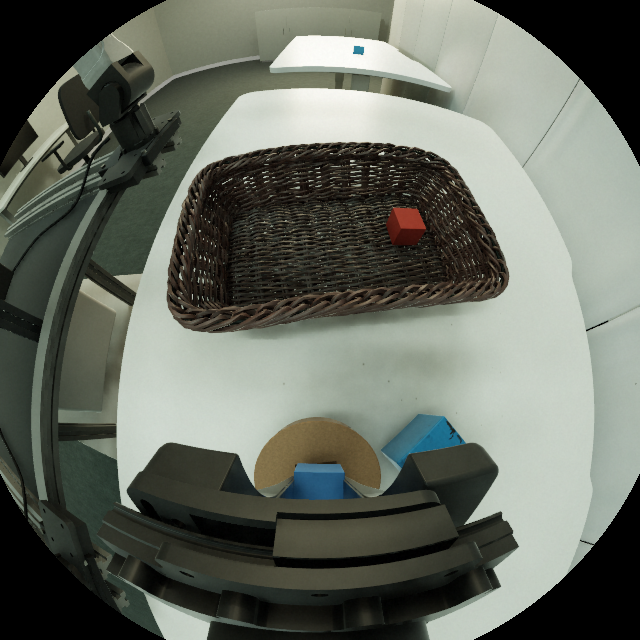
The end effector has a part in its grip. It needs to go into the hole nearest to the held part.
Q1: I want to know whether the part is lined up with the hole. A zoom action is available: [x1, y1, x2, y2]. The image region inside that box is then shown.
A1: [270, 430, 370, 530]
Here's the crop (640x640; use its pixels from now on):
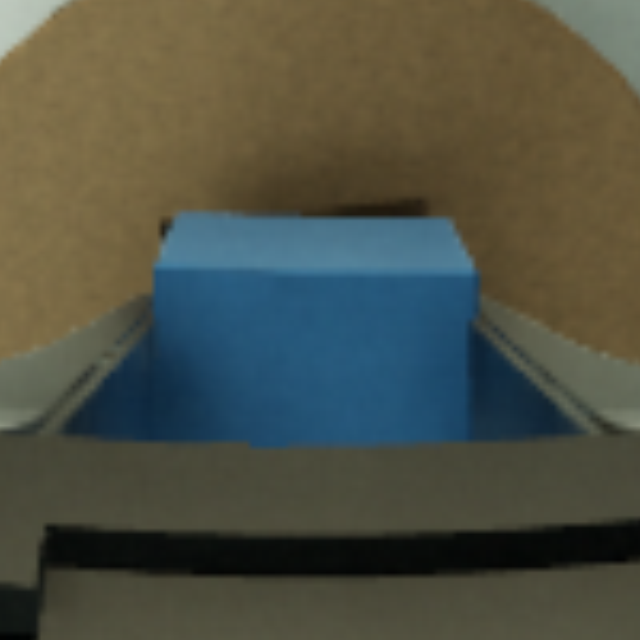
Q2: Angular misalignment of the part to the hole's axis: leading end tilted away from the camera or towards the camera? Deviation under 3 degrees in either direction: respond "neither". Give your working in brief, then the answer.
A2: If it were straight, the part would be seen about 20° from end-on
It's seen about 15° from end-on
Its rear end leans 20 - 15 = 5° towards the camera, so its leading end points away from the camera
So: Away
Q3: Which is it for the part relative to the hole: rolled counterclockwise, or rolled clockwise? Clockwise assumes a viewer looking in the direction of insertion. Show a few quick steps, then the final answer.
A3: Across its leading end, its midline runs from x=173, y=336 to x=446, y=342
Matched to the hole, that would run from x=173, y=351 to x=446, y=327
So it's rolled about 7° clockwise
So: Clockwise
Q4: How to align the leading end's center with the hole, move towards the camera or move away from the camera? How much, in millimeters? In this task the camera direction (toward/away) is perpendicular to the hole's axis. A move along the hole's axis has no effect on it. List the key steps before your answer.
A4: Leading end at x=310, y=341, hole at x=304, y=330
Gap along the axis ≈ 12.7 mm
Pushed straight in, it lands at x=308, y=306
Its miss has a component of 24.2 px towards the camera
Scale that way ≈ 7.68 px/mm
Offset = 24.2 / 7.68 = 3.2 mm
So: Away, 3.2 mm
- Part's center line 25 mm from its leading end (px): x=312, y=407
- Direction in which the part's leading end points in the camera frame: [-0.02, 0.39, 0.92]
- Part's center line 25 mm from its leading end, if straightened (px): x=313, y=427
